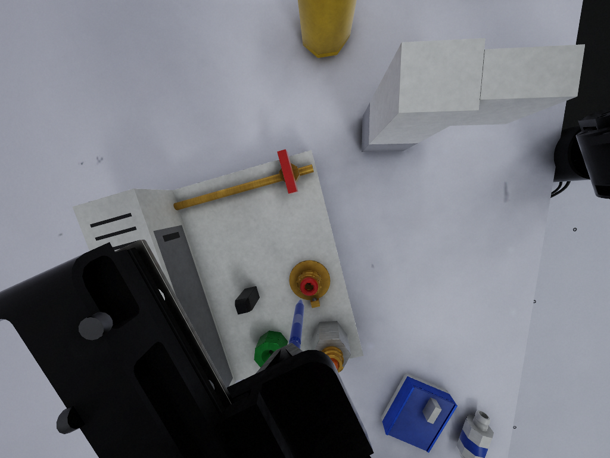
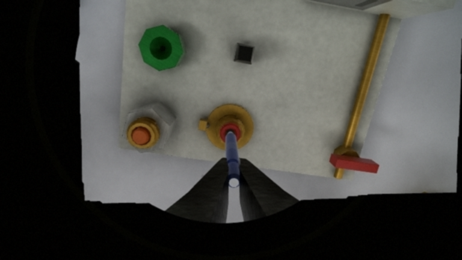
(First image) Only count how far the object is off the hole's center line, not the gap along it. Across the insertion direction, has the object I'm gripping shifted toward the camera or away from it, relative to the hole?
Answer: It has shifted away from the camera.
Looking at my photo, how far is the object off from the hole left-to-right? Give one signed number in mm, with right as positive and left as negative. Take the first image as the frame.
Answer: -5.7 mm
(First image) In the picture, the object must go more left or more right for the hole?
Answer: More right
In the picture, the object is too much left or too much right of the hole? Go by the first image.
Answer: Too much left
